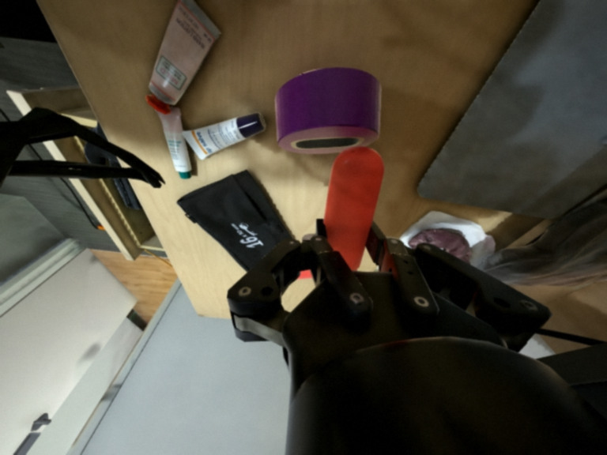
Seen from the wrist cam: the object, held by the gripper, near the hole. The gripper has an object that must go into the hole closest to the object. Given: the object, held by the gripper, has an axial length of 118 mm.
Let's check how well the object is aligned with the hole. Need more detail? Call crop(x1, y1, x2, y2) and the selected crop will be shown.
crop(250, 110, 490, 350)
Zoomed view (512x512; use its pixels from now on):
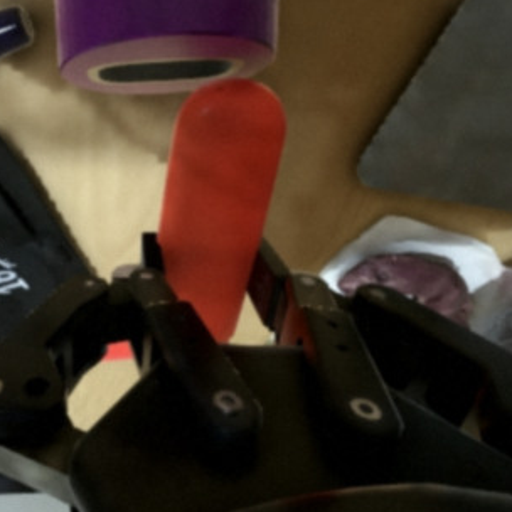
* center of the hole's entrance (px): (163, 72)
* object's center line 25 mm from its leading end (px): (223, 156)
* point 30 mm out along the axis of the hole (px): (164, 168)
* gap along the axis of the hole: 4.3 mm
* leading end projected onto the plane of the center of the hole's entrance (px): (238, 65)
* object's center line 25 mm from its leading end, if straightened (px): (236, 163)

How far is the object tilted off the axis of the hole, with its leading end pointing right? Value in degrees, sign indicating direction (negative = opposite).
+8.0

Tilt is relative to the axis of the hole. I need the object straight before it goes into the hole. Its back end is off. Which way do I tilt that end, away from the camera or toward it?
Toward the camera.

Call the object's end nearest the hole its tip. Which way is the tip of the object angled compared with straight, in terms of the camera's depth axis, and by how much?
Toward the camera, 25.8°

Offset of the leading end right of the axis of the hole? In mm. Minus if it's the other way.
+22.8
